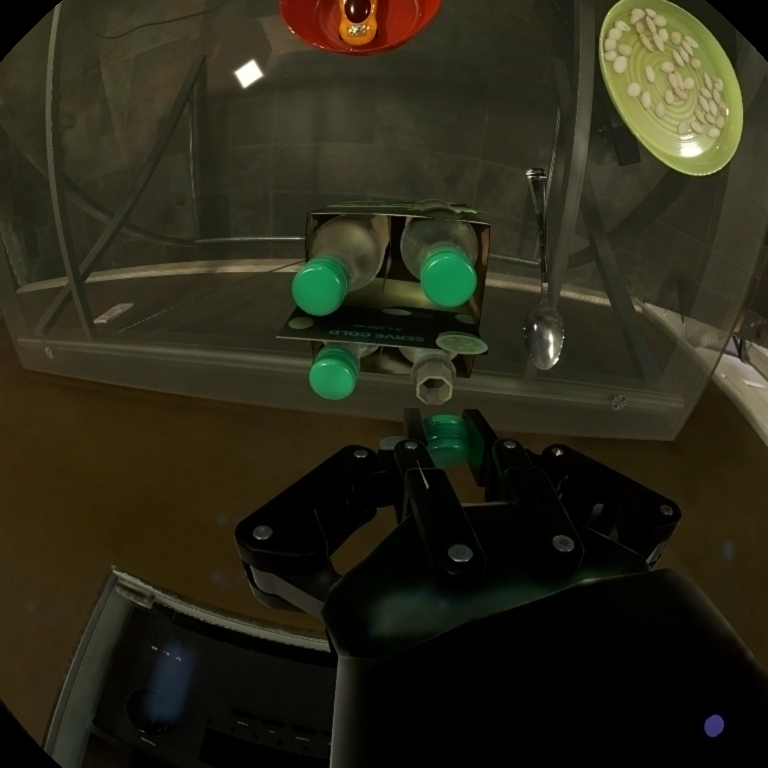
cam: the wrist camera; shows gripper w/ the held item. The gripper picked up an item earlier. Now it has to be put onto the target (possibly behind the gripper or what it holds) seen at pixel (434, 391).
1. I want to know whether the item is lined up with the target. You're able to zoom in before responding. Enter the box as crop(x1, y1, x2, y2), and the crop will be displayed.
crop(360, 350, 510, 500)
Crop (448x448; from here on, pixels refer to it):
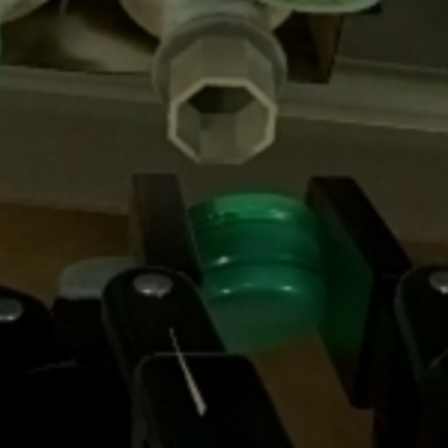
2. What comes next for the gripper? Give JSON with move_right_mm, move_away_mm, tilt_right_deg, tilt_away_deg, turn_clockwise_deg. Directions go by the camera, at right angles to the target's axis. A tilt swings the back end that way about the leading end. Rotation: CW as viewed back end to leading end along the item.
{"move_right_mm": -2.2, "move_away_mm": -4.8, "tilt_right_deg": -2, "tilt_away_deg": -19, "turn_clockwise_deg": 0}
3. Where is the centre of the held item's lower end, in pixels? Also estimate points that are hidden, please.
x=240, y=230
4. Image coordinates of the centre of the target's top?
x=221, y=122
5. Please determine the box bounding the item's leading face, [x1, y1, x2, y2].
[163, 190, 316, 264]
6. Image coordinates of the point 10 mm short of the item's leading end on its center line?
x=245, y=285
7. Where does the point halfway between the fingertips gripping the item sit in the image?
x=239, y=226
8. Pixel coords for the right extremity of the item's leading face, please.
x=317, y=222
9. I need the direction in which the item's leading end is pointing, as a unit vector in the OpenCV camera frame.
[0.00, -0.81, 0.58]
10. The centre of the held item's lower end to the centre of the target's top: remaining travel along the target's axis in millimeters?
23 mm
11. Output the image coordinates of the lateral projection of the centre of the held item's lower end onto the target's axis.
x=225, y=209
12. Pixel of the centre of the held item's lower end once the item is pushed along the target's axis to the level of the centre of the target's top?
x=235, y=143
